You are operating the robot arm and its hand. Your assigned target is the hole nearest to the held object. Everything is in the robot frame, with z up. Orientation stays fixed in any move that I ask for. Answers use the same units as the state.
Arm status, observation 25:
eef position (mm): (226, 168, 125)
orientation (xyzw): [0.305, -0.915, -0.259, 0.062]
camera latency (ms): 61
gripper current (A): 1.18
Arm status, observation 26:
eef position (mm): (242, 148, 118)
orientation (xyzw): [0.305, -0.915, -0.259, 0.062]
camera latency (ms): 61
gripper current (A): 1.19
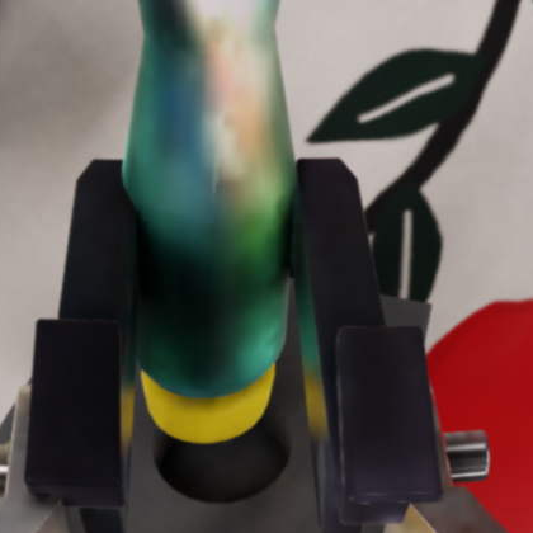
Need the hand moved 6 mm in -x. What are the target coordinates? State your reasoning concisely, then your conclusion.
Now at (242, 148, 118)
Move by (-6, 0, 0)
x: 242 - 6 = 236
y: 148 + 0 = 148
z: 118 + 0 = 118
Final answer: (236, 148, 118)
